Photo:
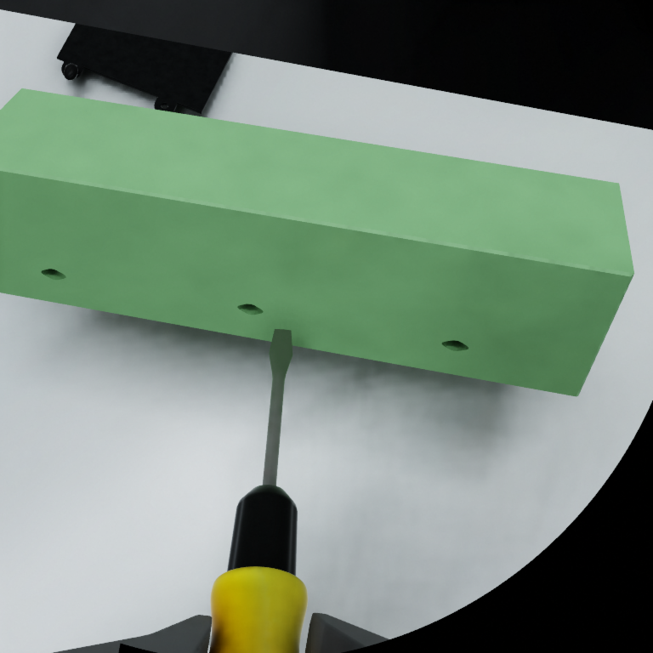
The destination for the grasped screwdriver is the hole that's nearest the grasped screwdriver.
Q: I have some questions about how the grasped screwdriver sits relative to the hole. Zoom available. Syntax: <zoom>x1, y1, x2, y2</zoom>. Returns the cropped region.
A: <zoom>170, 270, 370, 470</zoom>
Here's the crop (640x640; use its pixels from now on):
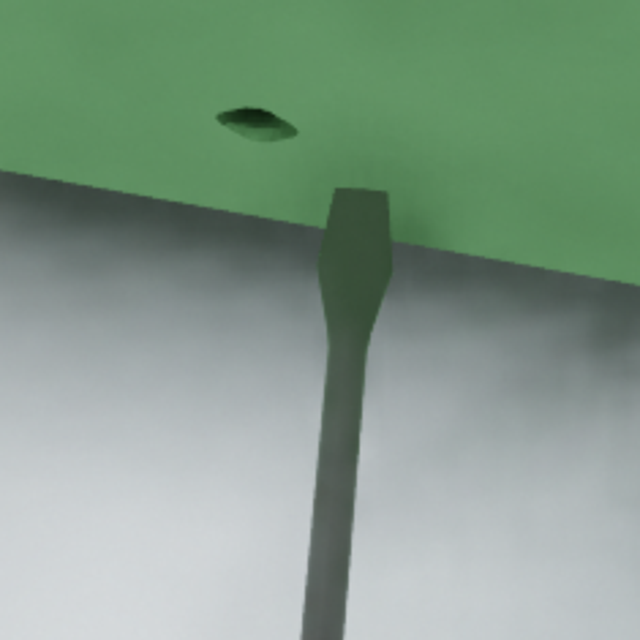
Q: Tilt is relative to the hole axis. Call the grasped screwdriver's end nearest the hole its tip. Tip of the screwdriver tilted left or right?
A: Left
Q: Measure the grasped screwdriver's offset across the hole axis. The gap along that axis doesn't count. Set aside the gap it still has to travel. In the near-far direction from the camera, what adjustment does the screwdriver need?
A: Move it farther from the camera.
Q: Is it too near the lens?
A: Yes
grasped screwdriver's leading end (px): [361, 190]
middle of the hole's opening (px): [257, 125]
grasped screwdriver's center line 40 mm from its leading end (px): [322, 637]
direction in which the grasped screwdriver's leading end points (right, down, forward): [0.02, -0.71, 0.71]
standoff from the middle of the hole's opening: 8 mm
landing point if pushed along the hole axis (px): [382, 123]
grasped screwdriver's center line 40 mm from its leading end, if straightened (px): [225, 619]
